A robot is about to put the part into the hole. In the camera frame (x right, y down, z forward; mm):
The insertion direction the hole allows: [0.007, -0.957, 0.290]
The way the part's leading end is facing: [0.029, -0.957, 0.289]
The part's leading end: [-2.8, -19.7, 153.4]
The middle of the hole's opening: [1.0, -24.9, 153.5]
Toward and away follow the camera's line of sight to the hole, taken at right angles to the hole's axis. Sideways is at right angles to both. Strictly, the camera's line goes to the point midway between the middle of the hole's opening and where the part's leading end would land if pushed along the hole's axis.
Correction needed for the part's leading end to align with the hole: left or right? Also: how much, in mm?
right, 4 mm
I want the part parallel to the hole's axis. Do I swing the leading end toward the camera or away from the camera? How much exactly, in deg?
0°
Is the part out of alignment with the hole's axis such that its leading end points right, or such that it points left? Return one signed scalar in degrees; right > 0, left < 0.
+1
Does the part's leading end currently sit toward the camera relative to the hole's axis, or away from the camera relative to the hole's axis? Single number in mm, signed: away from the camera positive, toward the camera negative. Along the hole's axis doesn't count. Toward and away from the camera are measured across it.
+1
